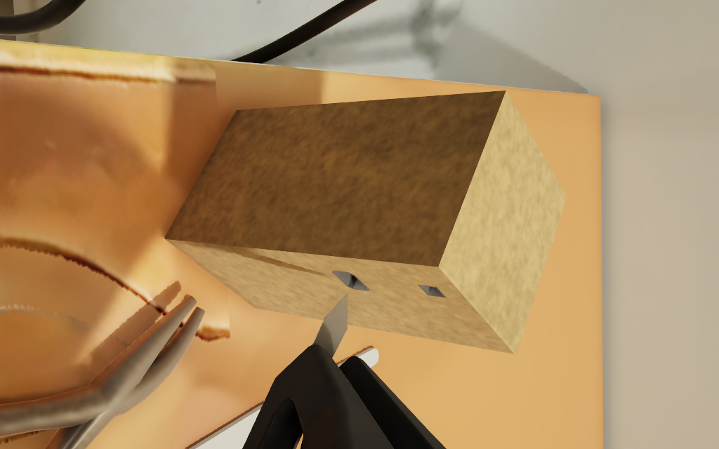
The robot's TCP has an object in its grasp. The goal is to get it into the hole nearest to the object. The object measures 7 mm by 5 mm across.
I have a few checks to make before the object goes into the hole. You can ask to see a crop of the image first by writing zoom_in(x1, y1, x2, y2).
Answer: zoom_in(310, 260, 420, 370)
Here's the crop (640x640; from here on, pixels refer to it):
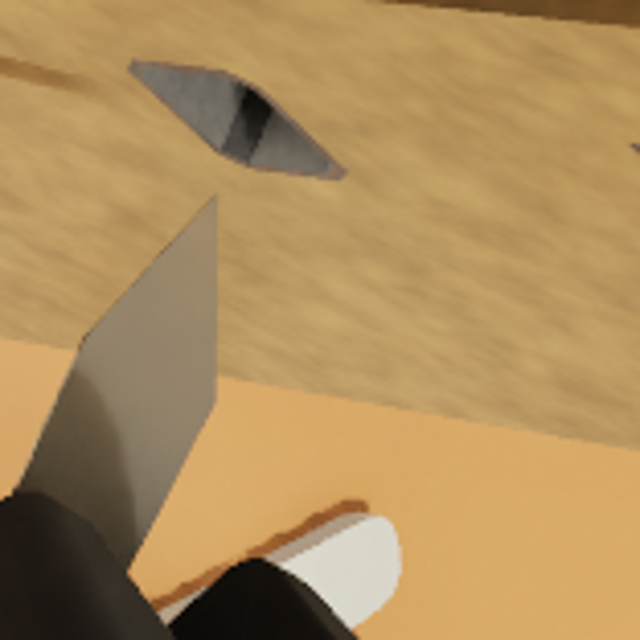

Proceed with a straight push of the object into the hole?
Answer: No. Twist the object 38° clockwise, as seen from its rear end. Then guide it straight in.

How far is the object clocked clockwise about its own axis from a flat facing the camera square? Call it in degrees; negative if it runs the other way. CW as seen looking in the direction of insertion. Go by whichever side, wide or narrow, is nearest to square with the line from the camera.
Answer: 10
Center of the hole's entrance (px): (237, 120)
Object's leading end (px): (217, 195)
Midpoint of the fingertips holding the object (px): (50, 638)
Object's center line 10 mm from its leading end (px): (120, 409)
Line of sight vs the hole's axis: 71°
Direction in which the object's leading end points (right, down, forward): [0.38, -0.83, 0.41]
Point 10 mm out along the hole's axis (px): (144, 335)
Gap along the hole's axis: 3.2 mm
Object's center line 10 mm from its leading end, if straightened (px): (123, 412)
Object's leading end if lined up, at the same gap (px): (208, 188)
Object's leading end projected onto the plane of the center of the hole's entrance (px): (246, 127)
